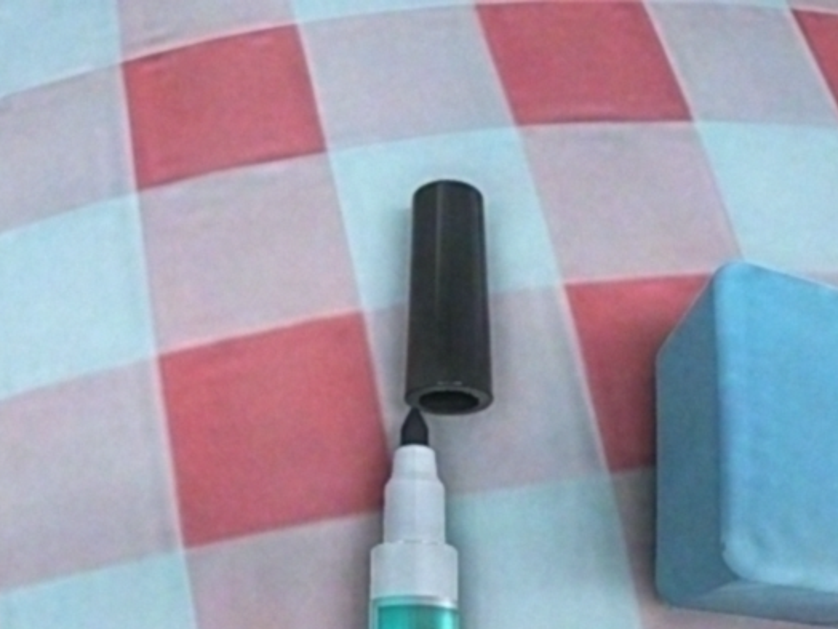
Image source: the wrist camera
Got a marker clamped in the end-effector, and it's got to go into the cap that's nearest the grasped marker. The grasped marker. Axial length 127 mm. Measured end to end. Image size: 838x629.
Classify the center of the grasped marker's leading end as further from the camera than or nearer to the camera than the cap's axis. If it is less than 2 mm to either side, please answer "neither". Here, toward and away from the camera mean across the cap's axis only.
neither
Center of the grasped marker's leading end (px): (414, 408)
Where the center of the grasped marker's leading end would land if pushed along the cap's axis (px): (414, 400)
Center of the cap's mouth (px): (448, 401)
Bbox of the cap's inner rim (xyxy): [418, 390, 479, 411]
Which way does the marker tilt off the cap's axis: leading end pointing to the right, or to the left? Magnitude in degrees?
1° left
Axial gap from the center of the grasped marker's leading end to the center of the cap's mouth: 1 mm
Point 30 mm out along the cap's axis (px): (447, 563)
